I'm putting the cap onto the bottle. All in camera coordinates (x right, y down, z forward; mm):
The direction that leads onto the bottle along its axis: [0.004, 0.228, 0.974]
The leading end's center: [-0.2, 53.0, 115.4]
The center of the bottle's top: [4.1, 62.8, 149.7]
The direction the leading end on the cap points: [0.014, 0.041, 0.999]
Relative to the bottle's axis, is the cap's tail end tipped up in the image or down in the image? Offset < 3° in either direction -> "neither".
Down
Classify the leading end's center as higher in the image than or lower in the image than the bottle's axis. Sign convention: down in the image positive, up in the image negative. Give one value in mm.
-2
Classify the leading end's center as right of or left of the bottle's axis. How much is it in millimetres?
4 mm left
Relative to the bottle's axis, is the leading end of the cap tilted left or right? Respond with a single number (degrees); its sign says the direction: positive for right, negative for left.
1
